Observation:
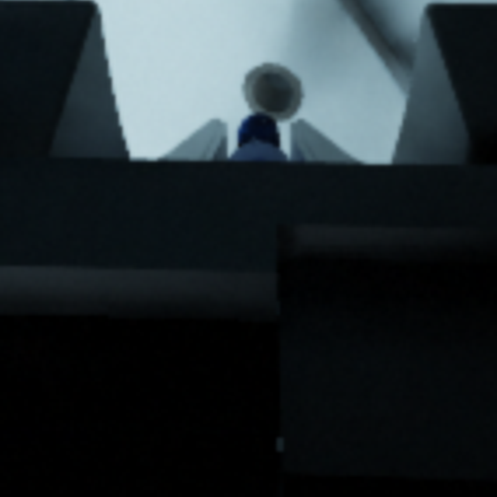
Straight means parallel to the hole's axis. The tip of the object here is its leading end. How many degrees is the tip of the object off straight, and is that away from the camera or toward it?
14°, away from the camera

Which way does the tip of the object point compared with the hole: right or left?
Left

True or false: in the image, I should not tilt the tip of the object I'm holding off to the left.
True
